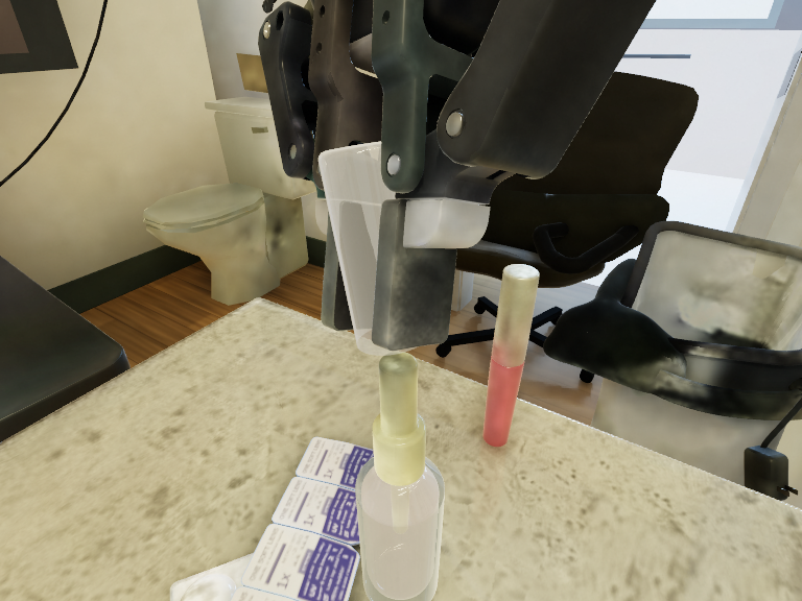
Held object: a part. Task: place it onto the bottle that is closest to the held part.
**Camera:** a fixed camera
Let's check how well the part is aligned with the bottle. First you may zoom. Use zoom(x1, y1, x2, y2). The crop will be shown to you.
zoom(310, 200, 530, 420)
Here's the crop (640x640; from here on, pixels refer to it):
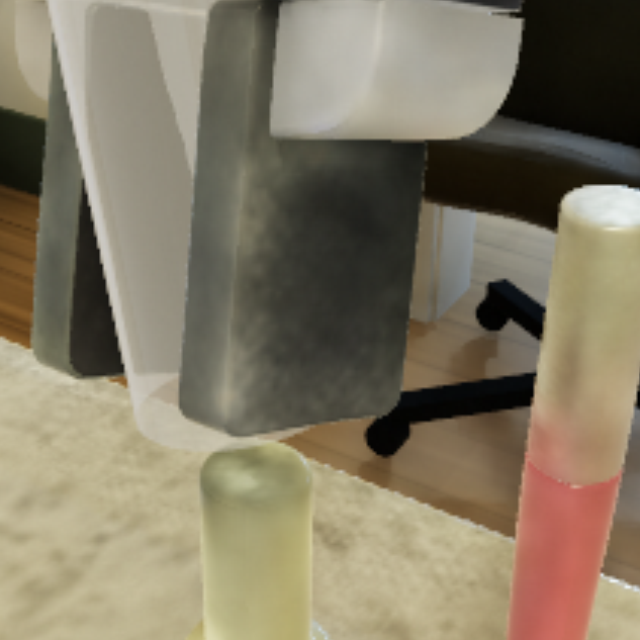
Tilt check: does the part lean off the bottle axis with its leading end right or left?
Right
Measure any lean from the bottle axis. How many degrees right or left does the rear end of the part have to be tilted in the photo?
8° right.
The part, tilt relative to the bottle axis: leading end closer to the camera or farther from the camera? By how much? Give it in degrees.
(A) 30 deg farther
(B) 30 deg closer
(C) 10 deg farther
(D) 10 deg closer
D
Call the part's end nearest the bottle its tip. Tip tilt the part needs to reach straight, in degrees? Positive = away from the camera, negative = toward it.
+10°
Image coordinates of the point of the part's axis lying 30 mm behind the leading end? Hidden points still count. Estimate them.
[188, 112]
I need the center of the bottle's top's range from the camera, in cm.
14.3 cm
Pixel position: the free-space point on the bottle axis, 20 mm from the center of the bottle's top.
[254, 307]
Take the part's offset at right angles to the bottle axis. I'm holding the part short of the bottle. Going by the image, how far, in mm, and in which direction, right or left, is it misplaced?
1.6 mm, left
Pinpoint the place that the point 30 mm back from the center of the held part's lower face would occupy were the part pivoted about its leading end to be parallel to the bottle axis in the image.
[236, 127]
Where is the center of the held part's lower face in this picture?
[239, 401]
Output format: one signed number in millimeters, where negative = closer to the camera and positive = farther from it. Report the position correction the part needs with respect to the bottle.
1.0
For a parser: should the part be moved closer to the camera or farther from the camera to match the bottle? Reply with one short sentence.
It should be moved farther from the camera.
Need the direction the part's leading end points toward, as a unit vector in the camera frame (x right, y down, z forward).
[0.15, 0.92, 0.35]
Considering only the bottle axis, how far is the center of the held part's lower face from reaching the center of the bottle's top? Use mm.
9.5 mm
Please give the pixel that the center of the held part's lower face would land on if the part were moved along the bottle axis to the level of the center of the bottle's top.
[240, 475]
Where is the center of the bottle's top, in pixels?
[255, 469]
